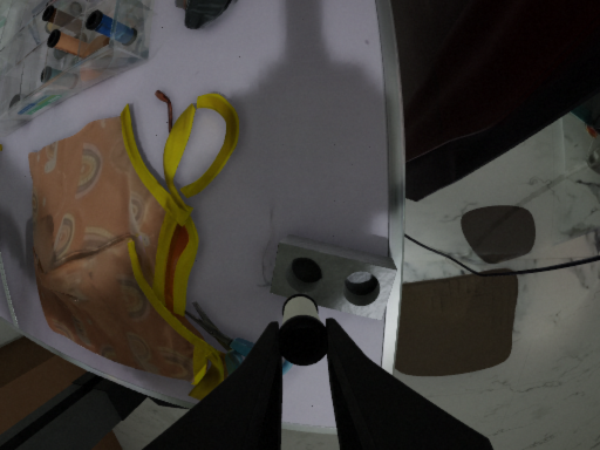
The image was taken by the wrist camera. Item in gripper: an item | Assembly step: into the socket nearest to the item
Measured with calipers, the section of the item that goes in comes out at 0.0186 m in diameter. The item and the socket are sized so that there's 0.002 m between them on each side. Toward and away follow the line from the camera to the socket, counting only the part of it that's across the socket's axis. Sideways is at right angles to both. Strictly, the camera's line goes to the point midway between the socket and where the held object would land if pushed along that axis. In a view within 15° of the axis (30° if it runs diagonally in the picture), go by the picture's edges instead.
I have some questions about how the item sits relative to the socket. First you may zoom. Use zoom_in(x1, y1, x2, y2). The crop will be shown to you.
zoom_in(190, 190, 400, 400)
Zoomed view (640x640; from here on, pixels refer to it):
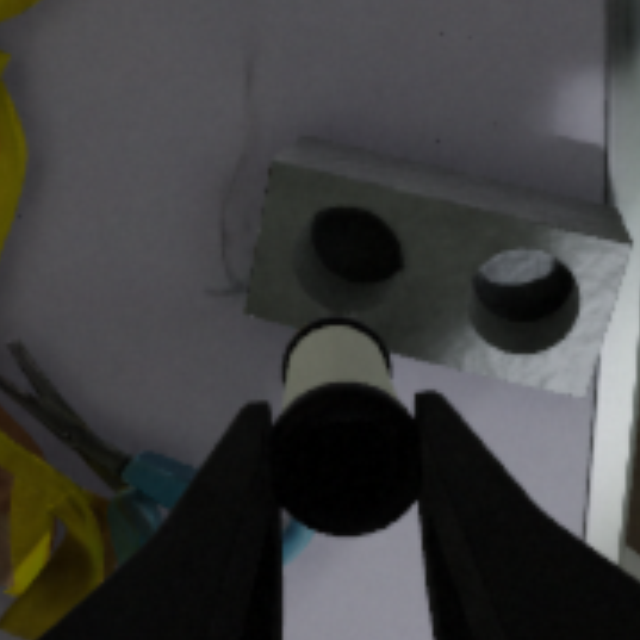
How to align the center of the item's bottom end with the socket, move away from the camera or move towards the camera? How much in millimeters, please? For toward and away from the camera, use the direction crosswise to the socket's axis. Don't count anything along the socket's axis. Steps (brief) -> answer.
Leading end at (336, 366), socket at (346, 260)
Gap along the axis ≈ 27.7 mm
Pushed straight in, it lands at (363, 310)
Its miss has a component of 36.3 px away from the camera
Scale that way ≈ 4.61 px/mm
Offset = 36.3 / 4.61 = 7.9 mm
=> 7.9 mm towards
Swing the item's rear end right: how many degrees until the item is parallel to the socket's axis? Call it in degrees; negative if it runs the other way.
-4
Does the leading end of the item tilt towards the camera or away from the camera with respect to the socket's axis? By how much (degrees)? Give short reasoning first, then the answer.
If it were straight, the item would be seen about 27° from end-on
It's seen about 12° from end-on
Its rear end leans 27 - 12 = 15° towards the camera, so its leading end points away from the camera
=> 15 degrees away
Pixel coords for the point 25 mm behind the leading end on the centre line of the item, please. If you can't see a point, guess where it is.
(335, 402)
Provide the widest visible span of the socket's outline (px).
113
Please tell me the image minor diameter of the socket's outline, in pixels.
104
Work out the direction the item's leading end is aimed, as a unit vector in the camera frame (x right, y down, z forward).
[0.01, 0.07, 1.00]
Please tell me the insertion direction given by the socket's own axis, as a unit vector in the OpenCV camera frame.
[0.20, -0.14, 0.97]
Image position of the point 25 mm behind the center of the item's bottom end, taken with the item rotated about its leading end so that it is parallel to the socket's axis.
(303, 435)
